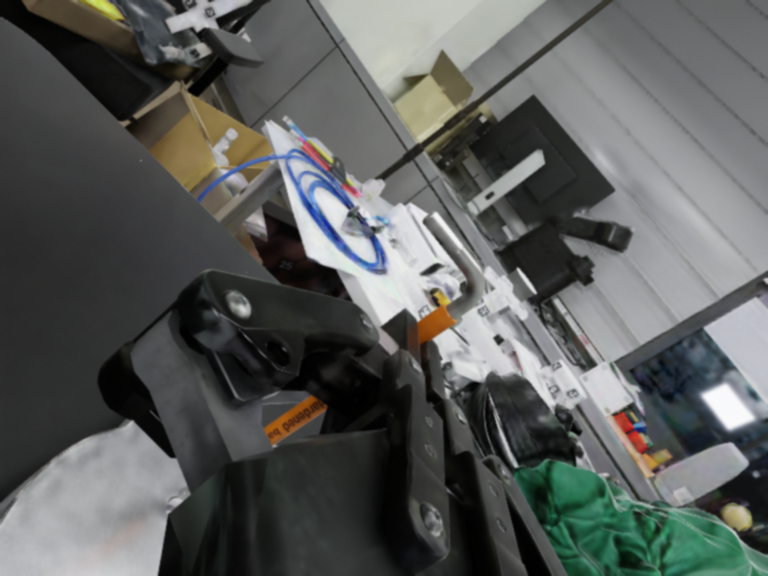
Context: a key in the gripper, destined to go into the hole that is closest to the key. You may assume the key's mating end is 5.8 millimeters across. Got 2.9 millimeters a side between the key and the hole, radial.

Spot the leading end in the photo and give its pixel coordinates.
(182, 495)
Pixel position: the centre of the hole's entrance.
(179, 511)
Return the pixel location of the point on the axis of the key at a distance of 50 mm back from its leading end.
(263, 439)
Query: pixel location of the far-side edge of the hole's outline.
(188, 504)
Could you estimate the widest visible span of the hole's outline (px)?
29 px
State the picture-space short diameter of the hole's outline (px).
23 px
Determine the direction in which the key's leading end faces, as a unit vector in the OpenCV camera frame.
[-0.76, 0.56, 0.32]
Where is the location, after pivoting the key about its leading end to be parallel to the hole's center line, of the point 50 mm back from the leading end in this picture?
(265, 437)
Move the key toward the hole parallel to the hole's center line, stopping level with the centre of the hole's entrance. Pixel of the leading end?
(173, 501)
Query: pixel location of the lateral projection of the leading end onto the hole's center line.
(187, 505)
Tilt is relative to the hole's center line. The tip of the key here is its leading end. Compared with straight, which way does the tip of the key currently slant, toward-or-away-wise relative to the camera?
Away from the camera
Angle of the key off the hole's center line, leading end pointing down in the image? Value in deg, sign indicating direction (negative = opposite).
-0.4
